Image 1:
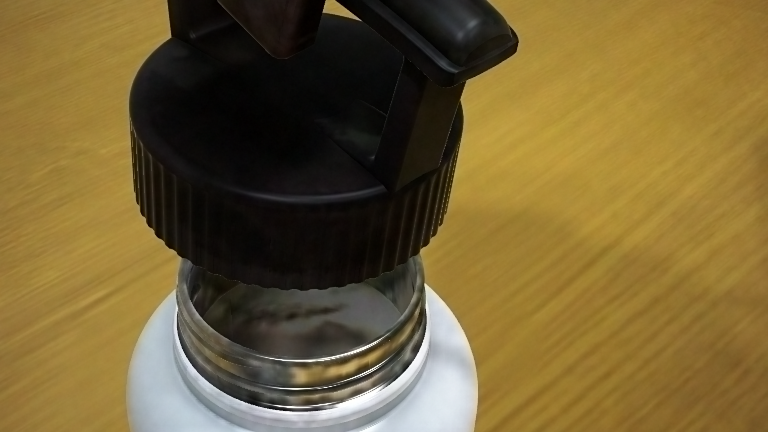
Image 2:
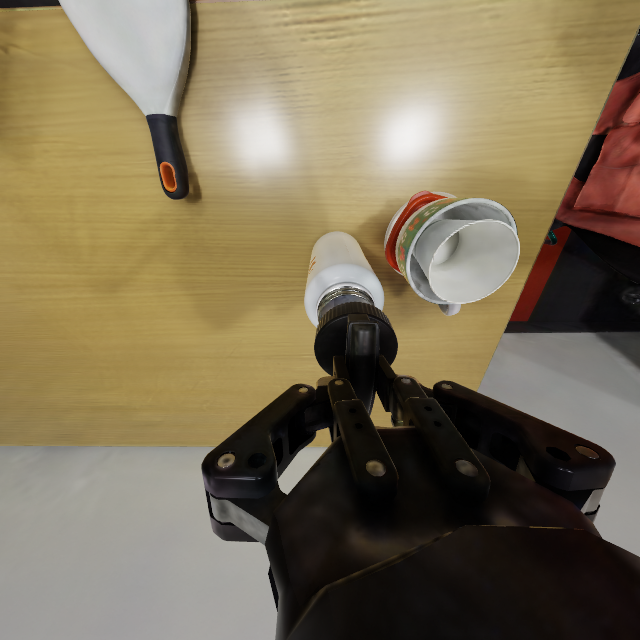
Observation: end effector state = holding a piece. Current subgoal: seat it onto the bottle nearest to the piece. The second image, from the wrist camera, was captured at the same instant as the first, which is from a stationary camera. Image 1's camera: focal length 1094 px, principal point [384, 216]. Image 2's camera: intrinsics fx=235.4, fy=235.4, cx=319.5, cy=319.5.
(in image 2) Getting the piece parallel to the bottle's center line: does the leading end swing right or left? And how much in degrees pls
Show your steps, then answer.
Leading end at [353, 335]
50 mm back along its center line: [358, 373]
If it were straight, that would be at [360, 375]
The difference has a component of 1.7 px left
At about 1.42 px/mm, that's 1.7 / 1.42 = 1.2 mm
Its rear end leans asin(1.2 / 50) = 1° that way, so its leading end points right
So: 1° left
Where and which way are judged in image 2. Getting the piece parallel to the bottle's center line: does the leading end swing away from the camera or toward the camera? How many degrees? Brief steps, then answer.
If it were straight, the piece would be seen about 35° from end-on
It's seen about 32° from end-on
Its rear end leans 35 - 32 = 3° toward the camera, so its leading end points away from the camera
So: 3° toward
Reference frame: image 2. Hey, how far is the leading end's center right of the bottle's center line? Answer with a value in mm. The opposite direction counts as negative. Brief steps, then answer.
Leading end at [353, 335], bottle at [347, 320]
Gap along the axis ≈ 28.6 mm
Pushed straight on, it lands at [350, 319]
Its miss has a component of 3.1 px right
Scale that way ≈ 1.0 px/mm
Offset = 3.1 / 1.0 = 3.1 mm
So: 3.1
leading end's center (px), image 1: [293, 181]
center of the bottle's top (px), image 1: [302, 268]
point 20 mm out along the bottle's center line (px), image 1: [303, 204]
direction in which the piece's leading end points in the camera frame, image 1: [-0.10, 0.75, 0.66]
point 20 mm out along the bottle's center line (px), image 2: [349, 331]
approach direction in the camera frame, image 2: [0.02, -0.50, 0.86]
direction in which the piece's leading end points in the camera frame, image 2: [0.05, -0.47, 0.88]
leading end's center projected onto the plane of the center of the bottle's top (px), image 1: [293, 275]
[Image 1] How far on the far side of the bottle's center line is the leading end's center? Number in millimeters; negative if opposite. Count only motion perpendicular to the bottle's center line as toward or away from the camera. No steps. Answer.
-2.3
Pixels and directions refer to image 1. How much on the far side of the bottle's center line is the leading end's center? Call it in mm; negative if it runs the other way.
-2.3
